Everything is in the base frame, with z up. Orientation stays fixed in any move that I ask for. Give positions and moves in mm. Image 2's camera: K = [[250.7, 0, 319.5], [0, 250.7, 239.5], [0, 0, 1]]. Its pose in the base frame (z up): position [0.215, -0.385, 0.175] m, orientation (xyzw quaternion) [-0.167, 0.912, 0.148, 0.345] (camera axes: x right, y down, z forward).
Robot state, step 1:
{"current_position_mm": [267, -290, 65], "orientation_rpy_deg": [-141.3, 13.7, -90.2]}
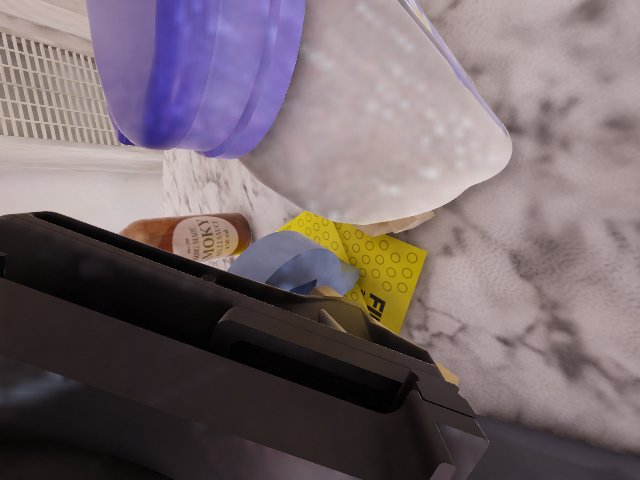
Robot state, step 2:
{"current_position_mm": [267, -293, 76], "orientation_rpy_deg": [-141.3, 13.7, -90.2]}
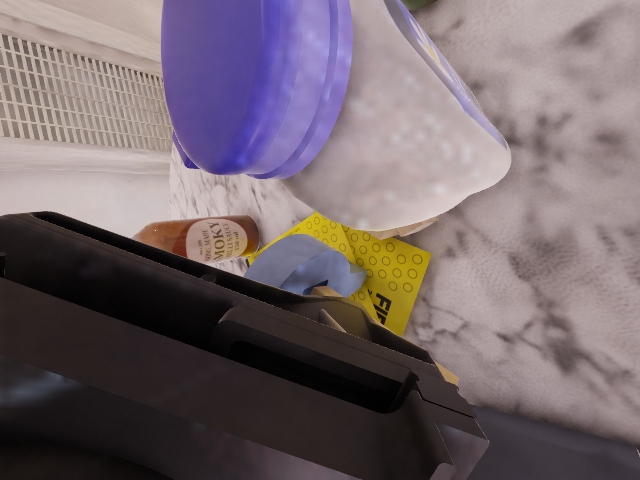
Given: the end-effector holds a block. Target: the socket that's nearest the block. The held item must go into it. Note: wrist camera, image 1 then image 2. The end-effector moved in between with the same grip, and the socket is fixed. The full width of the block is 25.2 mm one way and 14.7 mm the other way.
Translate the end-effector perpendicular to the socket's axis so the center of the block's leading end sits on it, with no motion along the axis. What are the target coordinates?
[267, -290, 73]

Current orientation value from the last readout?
[-141.3, 13.7, -90.2]
